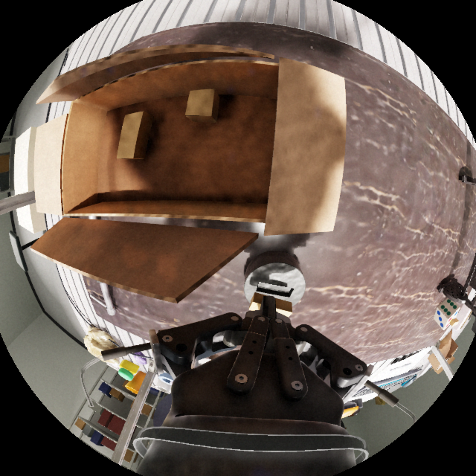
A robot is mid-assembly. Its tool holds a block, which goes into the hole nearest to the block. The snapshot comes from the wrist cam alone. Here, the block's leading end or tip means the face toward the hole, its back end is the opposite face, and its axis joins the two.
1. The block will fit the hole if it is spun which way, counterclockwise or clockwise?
counterclockwise
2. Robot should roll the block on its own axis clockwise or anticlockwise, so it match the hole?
anticlockwise
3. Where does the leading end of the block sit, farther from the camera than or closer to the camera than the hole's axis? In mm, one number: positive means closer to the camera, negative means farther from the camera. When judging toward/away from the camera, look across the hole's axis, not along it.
3.0
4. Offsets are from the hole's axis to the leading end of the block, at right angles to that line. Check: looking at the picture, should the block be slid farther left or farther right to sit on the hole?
Farther right
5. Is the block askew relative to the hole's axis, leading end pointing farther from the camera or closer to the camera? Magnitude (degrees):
closer, 3 deg
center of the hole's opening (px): (275, 290)
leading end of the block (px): (271, 301)
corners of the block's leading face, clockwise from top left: (254, 291), (291, 302), (287, 309), (250, 299)
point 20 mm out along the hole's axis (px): (276, 300)
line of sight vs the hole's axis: 37 deg
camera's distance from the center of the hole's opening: 20.9 cm
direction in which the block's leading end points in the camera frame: [0.21, -0.41, 0.89]
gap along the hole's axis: 23.1 mm
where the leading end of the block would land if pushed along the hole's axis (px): (270, 288)
